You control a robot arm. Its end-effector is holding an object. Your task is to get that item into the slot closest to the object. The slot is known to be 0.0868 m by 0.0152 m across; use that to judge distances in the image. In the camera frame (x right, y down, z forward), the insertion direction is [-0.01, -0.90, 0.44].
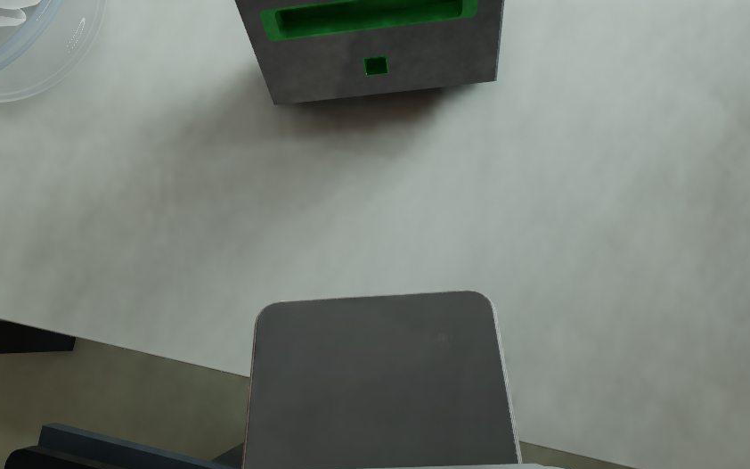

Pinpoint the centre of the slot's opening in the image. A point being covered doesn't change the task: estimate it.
[368, 13]
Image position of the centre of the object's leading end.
[373, 301]
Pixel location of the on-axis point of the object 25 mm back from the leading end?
[376, 365]
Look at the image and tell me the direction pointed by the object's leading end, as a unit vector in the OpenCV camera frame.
[-0.02, -0.84, 0.54]
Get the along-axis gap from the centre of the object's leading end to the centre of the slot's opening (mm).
145.0 mm
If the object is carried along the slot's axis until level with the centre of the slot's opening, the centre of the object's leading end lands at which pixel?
[367, 22]
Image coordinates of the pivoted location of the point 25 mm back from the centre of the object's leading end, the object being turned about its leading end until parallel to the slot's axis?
[375, 368]
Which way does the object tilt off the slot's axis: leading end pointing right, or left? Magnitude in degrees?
Left, 1°
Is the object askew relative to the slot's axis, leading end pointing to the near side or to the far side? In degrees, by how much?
Far side, 6°
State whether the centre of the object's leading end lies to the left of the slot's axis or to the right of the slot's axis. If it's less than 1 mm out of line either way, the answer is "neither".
neither
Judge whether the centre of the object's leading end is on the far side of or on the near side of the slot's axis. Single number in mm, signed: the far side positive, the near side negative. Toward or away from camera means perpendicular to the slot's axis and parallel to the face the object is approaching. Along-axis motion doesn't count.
4.9
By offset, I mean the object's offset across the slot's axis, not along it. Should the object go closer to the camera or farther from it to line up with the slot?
Closer
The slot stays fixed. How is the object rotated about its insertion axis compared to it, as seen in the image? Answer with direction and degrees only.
clockwise 3 degrees
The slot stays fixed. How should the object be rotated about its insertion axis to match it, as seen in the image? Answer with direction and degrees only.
counterclockwise 3 degrees
